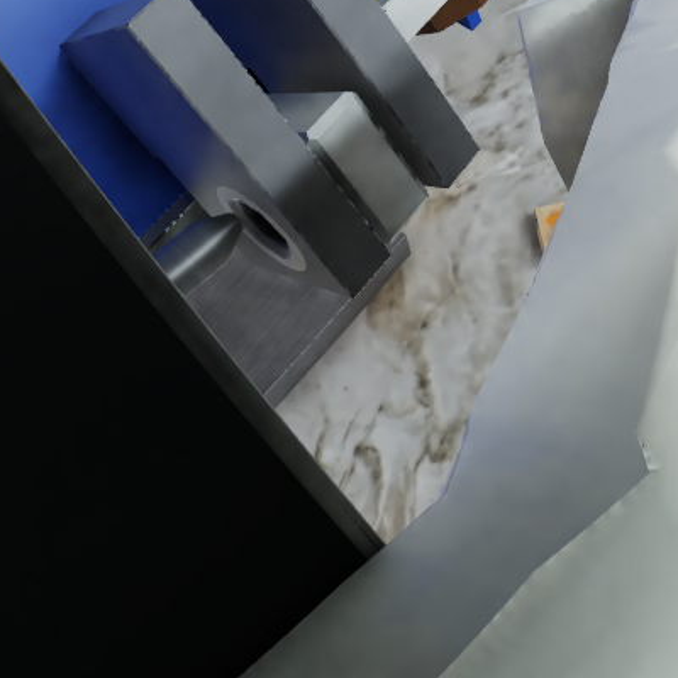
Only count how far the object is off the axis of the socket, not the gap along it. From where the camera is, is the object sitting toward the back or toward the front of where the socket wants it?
front

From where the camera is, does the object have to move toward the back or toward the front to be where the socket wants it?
back

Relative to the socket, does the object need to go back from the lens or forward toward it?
Back from the lens, 2 mm.

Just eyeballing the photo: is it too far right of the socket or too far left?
It's too far left.

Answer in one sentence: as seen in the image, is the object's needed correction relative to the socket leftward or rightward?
Its needed correction is rightward.

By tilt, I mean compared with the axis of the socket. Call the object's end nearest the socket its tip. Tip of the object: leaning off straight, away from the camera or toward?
Toward

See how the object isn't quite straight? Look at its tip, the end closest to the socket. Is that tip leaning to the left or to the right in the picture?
Right
